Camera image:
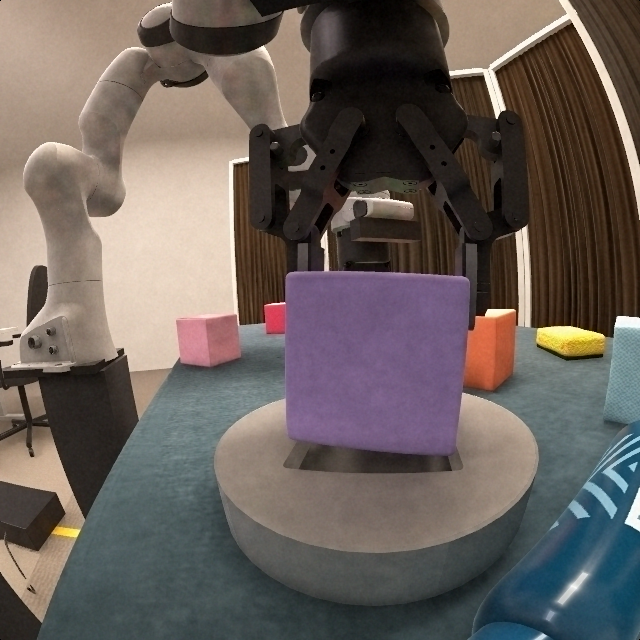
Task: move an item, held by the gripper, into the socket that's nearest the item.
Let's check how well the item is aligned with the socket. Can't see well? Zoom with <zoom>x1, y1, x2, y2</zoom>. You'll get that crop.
<zoom>210, 160, 530, 480</zoom>
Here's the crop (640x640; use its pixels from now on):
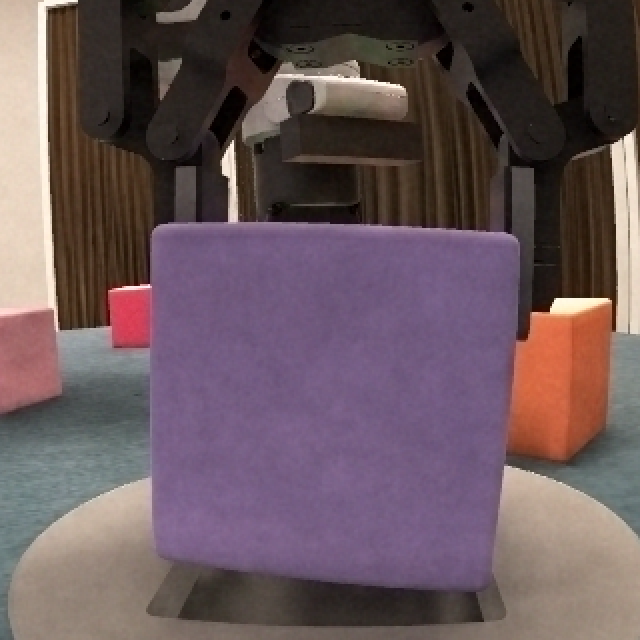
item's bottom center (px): (336, 517)
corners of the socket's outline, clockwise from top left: (218, 488), (458, 485), (512, 621), (141, 615)
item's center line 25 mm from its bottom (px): (342, 421)
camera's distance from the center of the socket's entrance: 15.4 cm
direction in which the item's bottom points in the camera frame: [-0.01, 0.99, 0.10]
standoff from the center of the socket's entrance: 3.9 mm
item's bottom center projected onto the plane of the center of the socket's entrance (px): (336, 531)
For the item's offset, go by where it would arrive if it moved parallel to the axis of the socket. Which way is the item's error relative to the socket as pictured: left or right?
Right
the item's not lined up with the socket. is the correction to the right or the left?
to the left
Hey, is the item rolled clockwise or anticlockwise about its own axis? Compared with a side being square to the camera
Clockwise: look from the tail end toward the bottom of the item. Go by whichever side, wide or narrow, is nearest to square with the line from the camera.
clockwise
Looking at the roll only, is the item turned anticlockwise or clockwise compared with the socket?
clockwise
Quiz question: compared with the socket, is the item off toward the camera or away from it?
Away from it
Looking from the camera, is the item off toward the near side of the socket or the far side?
Far side
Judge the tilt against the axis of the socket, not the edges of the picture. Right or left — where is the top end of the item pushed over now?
It is pushed over to the right.
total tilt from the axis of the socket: 3.8 deg
